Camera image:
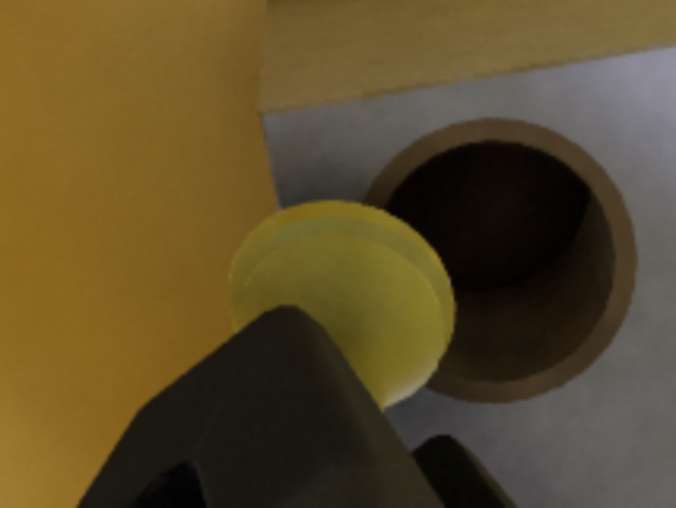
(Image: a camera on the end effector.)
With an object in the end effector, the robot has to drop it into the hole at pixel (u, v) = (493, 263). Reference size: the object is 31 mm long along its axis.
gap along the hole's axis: 7.6 mm
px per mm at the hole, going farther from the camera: 12.8

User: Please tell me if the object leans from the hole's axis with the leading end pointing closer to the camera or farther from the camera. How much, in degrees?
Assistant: closer, 18.6°
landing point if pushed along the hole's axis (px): (341, 254)

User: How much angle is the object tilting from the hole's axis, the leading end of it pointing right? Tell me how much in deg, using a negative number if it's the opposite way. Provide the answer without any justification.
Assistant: 7.4

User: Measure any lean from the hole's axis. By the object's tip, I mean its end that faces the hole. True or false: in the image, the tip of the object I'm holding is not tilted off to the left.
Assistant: True
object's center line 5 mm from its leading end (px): (335, 339)
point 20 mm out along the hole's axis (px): (511, 370)
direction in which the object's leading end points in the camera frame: [0.06, -0.61, 0.79]
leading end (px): (342, 292)

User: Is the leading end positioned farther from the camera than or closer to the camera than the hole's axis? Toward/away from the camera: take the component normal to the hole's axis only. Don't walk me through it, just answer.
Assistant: closer

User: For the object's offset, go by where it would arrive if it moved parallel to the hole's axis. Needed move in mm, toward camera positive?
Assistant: -1.8 mm
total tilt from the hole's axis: 20.0°
